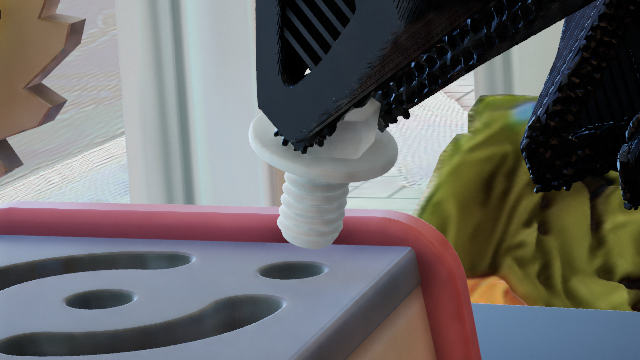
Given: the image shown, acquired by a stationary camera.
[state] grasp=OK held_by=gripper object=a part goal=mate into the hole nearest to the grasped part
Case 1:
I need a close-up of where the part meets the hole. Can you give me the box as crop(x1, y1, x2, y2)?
crop(230, 100, 430, 300)
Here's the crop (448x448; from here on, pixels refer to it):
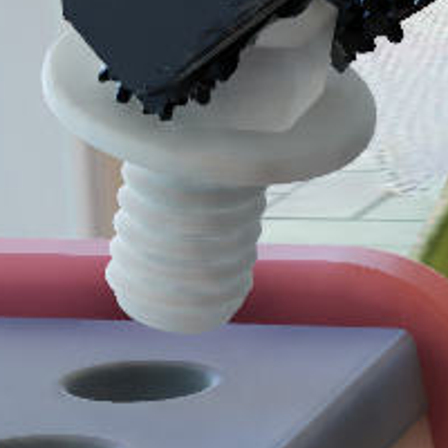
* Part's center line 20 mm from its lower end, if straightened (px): (163, 112)
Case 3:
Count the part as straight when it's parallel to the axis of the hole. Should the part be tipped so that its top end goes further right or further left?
left
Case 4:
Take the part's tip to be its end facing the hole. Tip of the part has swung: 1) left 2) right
1
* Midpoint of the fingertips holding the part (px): (199, 39)
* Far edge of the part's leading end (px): (176, 269)
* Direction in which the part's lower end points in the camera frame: [-0.15, 0.88, 0.46]
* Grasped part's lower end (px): (175, 301)
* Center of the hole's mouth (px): (140, 382)
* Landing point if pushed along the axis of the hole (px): (181, 390)
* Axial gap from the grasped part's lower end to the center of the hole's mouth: 9.5 mm
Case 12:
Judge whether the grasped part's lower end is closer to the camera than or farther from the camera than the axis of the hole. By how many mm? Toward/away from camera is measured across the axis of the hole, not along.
Closer, 4.5 mm
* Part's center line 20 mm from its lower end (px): (203, 131)
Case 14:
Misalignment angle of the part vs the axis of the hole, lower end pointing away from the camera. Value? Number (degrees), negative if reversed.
16
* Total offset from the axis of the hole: 6.1 mm
